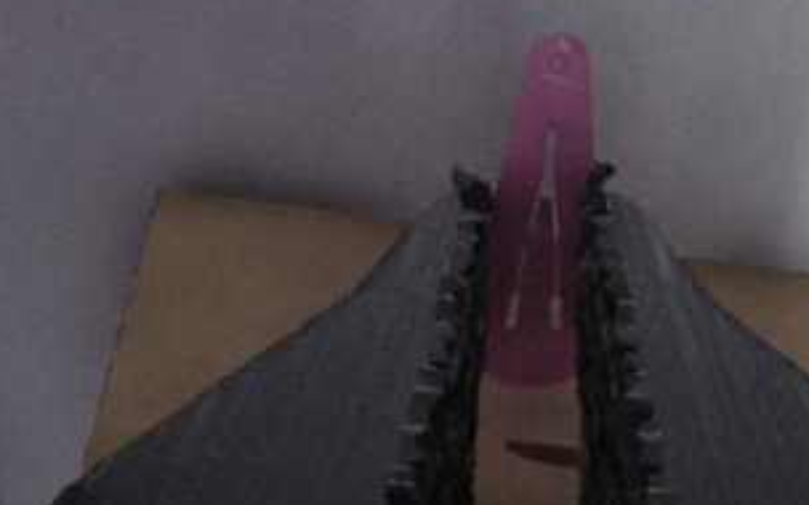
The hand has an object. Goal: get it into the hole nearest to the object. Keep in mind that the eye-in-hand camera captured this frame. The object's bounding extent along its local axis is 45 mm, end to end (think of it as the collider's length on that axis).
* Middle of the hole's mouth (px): (569, 456)
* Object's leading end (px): (527, 386)
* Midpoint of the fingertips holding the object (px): (535, 233)
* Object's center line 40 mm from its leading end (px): (556, 88)
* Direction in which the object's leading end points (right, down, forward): [-0.09, 0.73, 0.68]
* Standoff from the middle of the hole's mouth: 5.9 mm
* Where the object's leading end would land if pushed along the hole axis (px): (517, 430)

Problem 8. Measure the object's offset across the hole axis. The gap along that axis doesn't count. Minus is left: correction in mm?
5.9 mm

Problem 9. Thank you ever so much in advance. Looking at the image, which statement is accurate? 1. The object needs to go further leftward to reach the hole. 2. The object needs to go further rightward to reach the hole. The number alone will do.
2

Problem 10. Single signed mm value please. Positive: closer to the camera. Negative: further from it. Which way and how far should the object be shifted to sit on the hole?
2.4

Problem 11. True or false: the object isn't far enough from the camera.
False

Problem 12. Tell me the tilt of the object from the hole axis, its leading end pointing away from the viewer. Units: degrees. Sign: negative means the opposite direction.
11

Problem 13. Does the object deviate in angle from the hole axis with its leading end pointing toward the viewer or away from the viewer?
Away
